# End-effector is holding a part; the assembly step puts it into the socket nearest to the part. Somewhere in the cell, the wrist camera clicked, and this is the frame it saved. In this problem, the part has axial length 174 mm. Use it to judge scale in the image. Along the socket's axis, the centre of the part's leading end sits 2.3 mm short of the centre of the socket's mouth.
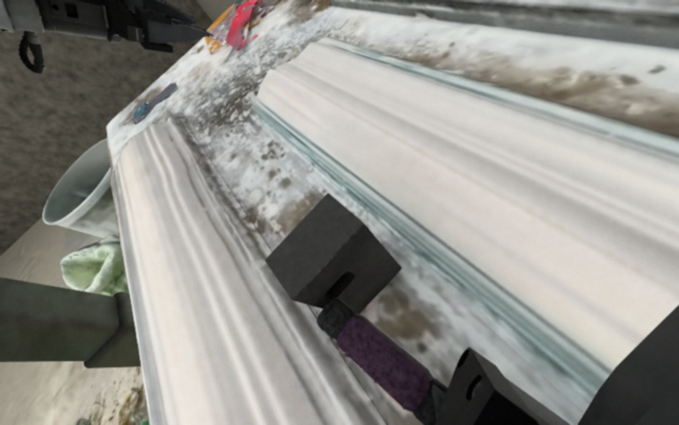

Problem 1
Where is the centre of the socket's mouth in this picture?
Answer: [339, 286]
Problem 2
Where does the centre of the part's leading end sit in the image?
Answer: [324, 308]
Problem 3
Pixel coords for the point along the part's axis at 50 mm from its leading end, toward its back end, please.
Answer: [402, 377]
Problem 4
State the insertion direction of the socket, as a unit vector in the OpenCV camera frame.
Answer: [-0.60, -0.53, 0.59]
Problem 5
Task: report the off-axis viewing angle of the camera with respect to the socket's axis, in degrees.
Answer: 65 degrees
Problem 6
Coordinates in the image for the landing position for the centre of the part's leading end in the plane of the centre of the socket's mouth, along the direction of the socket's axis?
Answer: [322, 305]
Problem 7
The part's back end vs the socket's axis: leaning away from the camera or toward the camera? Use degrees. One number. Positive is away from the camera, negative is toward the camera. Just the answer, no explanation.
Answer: 8
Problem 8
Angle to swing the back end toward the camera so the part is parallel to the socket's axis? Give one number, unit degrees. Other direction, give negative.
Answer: 8
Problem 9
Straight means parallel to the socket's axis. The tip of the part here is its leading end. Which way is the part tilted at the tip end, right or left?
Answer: Left
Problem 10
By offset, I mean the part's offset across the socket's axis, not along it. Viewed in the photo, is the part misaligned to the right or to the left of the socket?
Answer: Left
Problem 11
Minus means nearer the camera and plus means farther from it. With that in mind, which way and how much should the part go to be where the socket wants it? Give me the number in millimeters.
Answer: -3.0 mm
